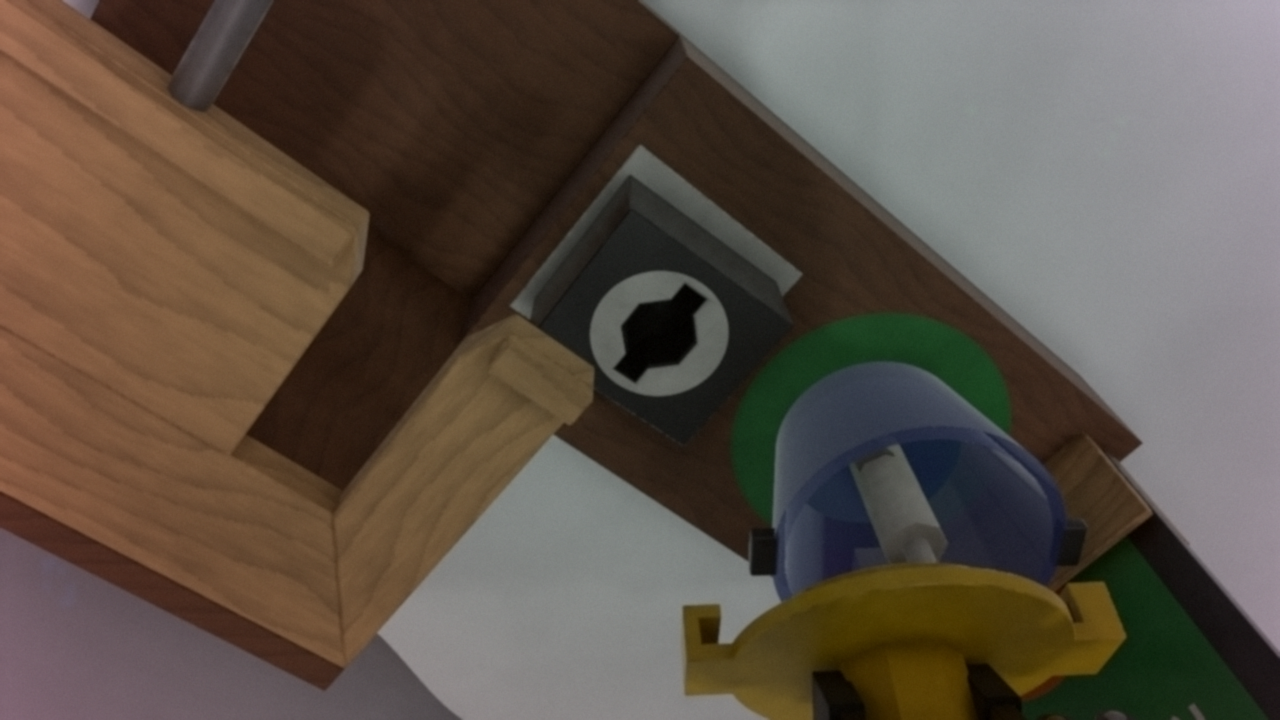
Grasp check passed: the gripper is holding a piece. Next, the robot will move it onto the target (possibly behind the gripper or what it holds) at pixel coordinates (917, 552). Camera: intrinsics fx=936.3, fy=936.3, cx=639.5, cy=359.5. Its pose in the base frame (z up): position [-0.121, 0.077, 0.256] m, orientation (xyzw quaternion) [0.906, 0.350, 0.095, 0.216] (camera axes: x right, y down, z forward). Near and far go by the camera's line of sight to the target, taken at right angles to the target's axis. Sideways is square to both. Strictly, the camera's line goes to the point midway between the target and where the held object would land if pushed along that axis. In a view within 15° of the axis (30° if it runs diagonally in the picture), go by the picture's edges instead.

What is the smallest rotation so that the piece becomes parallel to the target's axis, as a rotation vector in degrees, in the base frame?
[-15, -15, 0]
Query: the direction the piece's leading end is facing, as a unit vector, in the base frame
[-0.25, 0.25, -0.94]
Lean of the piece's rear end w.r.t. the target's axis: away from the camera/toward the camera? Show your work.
Leading end at [885, 612]
20 mm back along its center line: [906, 706]
If it were straight, that would be at [911, 685]
The difference has a component of 24.2 px away from the camera
At about 3.68 px/mm, that's 24.2 / 3.68 = 6.6 mm
Its rear end leans asin(6.6 / 20) = 19° that way, so its leading end points toward the camera
Answer: away
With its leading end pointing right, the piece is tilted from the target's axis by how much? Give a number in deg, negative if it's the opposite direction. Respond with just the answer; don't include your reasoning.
+7
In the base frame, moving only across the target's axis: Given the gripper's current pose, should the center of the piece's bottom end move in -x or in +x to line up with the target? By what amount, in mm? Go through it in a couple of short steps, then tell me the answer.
Move right ≈ 11.4 mm, along [0.40, 0.92, 0.00]
Move away from the camera ≈ 5.0 mm, along [0.92, -0.40, 0.00]
x: 11.4 × 0.4 + 5.0 × 0.92 = 9.2 mm
Answer: +x, 9.2 mm
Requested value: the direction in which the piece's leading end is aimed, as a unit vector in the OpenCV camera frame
[-0.03, -0.74, 0.67]
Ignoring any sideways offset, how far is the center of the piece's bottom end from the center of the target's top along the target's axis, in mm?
19.5 mm
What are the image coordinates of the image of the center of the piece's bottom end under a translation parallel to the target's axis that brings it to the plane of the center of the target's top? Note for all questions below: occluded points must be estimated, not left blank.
[863, 553]
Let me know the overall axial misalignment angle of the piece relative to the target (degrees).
21 degrees
